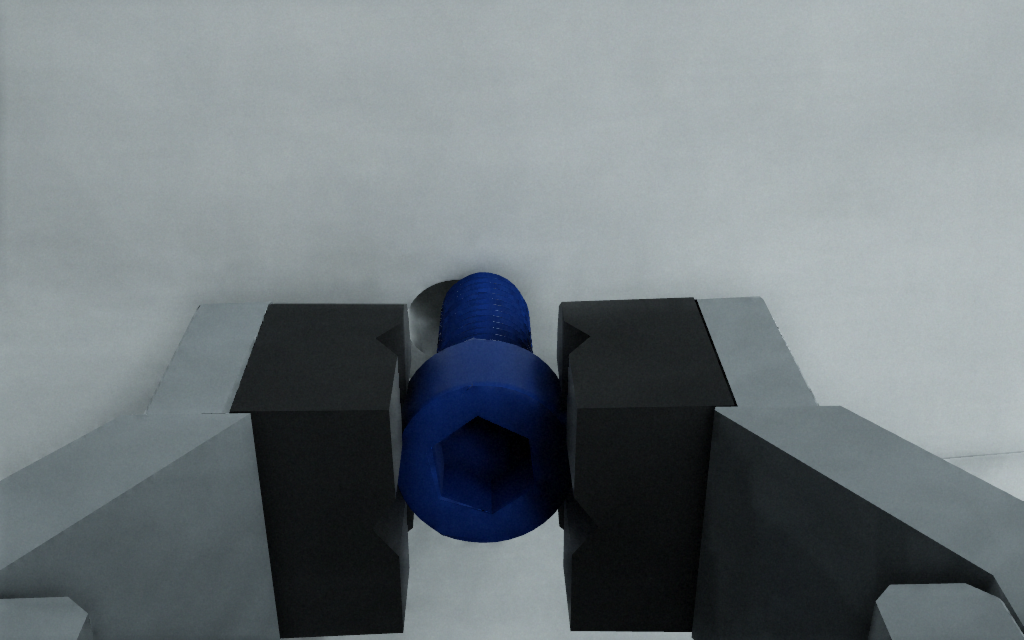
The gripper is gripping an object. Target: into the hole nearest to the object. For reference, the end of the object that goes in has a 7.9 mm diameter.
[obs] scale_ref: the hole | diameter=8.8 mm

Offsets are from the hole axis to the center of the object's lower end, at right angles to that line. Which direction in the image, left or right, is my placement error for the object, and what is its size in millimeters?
Right, 2.8 mm
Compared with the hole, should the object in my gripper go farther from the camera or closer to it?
It should go farther from the camera.
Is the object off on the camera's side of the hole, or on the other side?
the camera's side
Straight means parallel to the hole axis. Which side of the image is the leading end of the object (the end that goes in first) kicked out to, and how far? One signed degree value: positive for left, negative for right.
-4.4°
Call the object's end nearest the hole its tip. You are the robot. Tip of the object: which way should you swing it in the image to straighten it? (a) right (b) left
b
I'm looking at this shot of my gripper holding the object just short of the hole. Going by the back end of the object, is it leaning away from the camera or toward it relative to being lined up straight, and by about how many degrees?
Toward the camera, 13.2°
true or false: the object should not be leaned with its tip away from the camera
true
